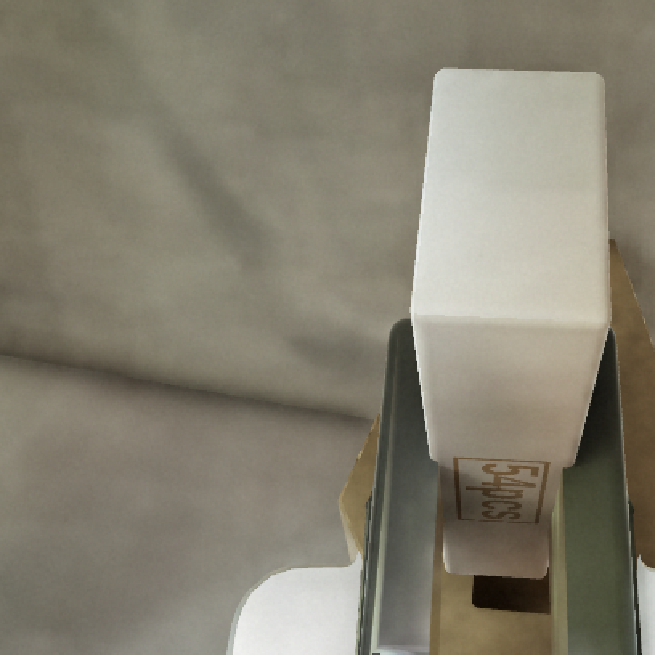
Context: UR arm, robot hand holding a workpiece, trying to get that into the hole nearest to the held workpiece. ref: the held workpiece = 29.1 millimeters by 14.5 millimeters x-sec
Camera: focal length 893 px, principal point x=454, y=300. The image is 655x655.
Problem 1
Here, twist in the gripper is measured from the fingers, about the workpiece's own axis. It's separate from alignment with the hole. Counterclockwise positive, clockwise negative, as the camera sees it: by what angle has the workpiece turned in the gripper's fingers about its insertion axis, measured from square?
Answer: -2°
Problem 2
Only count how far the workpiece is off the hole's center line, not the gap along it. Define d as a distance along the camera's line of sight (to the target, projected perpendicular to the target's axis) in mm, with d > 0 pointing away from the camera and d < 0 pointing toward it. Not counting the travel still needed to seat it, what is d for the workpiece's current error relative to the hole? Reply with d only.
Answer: 1
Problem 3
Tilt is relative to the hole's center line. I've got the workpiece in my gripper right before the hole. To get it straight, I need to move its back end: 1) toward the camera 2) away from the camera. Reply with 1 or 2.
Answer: 2
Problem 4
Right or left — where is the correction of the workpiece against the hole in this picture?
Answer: Right
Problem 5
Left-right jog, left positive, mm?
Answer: -5 mm
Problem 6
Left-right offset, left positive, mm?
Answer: 5 mm
